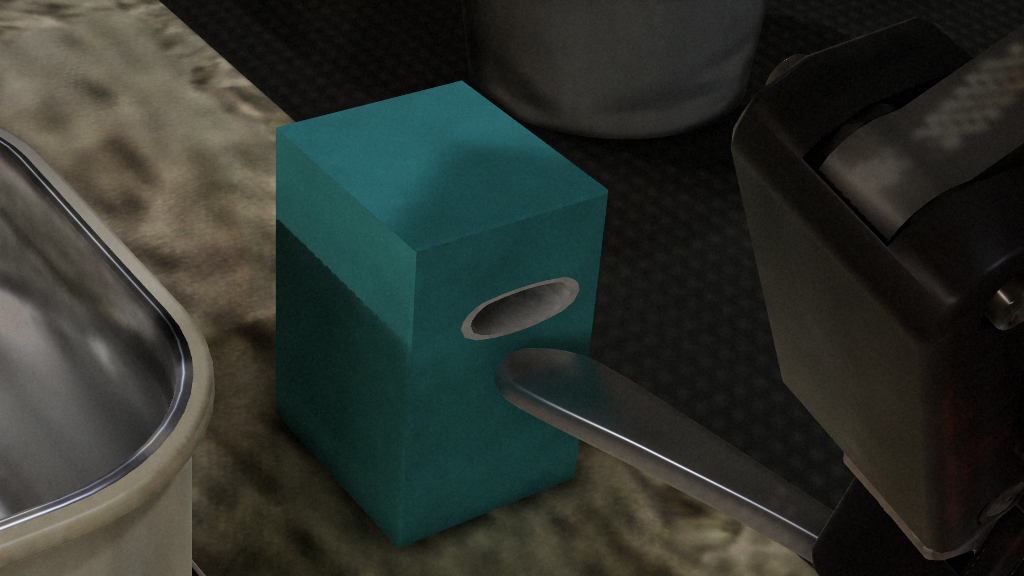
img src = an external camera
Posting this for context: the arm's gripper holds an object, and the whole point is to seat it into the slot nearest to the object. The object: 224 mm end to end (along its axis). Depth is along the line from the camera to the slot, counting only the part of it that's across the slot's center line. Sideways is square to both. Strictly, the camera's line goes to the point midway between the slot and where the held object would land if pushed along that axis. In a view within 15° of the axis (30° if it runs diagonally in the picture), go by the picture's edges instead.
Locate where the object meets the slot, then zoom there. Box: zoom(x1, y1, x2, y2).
zoom(320, 76, 820, 576)
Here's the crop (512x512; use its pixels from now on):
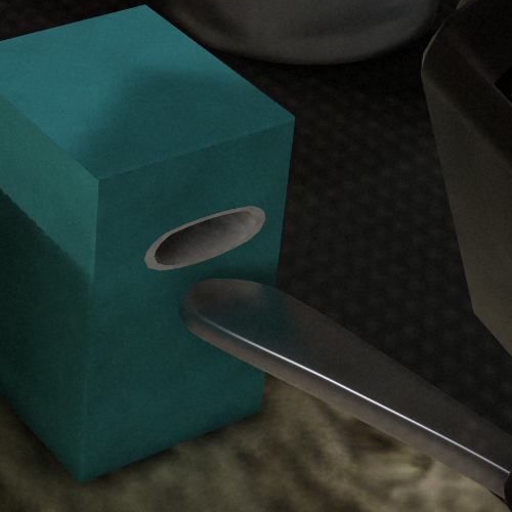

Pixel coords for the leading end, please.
(197, 289)

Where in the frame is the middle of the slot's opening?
(206, 238)

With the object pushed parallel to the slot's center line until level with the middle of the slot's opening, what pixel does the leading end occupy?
(182, 275)

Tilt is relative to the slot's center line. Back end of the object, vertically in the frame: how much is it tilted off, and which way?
8°, up

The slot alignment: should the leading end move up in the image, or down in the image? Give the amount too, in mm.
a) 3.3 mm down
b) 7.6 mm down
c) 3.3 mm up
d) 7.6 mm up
d

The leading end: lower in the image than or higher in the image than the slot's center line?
lower

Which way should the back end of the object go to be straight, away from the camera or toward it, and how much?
Away from the camera, 9 degrees.

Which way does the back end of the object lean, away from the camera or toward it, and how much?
Toward the camera, 9 degrees.
